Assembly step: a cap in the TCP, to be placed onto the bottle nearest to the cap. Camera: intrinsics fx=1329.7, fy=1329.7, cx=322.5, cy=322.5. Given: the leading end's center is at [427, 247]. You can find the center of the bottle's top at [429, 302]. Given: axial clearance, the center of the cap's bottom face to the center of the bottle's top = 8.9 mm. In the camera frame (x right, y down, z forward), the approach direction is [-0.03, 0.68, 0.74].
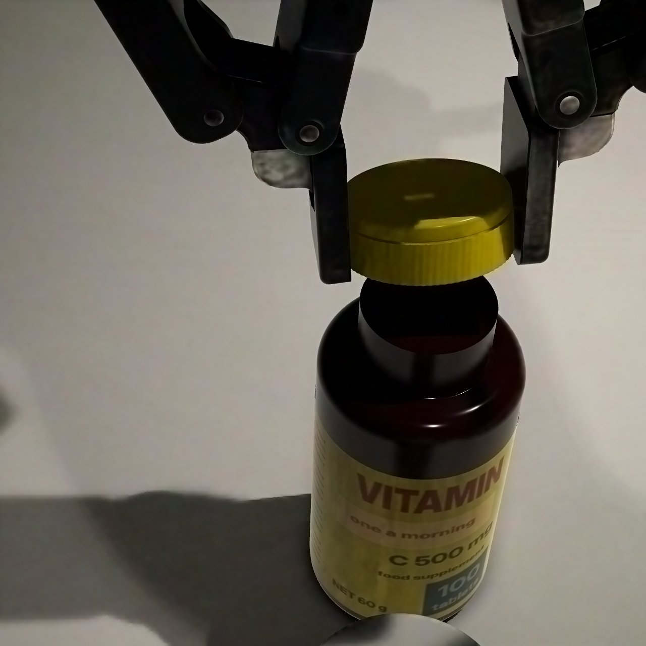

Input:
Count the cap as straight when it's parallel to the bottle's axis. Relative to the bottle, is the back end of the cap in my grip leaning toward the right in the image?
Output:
No

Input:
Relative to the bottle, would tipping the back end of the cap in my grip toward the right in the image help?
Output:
Yes

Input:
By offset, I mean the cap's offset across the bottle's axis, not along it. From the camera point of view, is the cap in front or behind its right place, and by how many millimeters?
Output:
Behind, 8.9 mm

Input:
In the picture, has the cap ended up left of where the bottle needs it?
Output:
Yes

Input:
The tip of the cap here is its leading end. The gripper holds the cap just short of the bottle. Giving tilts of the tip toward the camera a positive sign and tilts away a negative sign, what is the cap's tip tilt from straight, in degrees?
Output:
+18°
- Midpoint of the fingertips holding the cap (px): [427, 250]
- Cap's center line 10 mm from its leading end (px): [425, 207]
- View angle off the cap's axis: 65°
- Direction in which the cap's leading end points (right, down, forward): [0.08, 0.88, 0.48]
